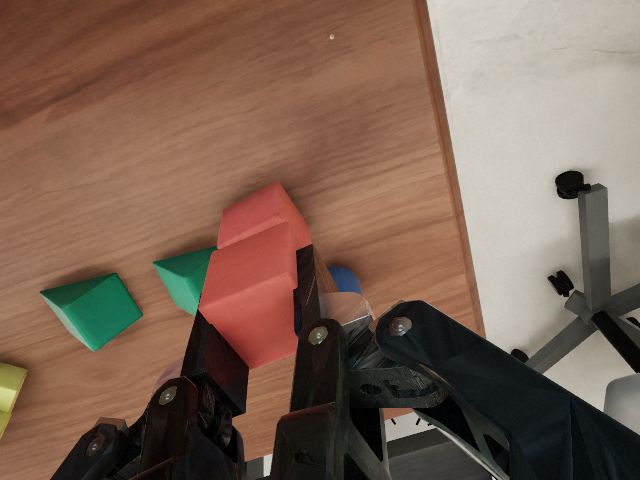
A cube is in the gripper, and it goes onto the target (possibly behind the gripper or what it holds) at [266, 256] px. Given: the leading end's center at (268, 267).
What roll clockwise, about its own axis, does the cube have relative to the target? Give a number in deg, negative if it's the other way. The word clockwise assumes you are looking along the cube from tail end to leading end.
+5.2
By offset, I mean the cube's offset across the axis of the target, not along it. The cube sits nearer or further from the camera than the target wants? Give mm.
Nearer, 12 mm.
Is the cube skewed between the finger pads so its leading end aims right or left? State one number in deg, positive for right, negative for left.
-0.3
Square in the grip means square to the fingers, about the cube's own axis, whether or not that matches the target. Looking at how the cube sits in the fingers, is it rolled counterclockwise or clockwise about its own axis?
clockwise
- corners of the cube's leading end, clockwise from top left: (210, 251), (288, 218), (323, 283), (251, 311)
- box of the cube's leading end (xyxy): [210, 218, 323, 311]
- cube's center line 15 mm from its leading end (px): (268, 295)
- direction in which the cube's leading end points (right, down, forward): [-0.09, -0.54, 0.84]
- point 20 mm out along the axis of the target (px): (266, 287)
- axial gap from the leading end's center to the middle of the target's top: 24 mm
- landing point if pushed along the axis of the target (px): (268, 231)
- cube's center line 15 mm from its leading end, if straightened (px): (268, 296)
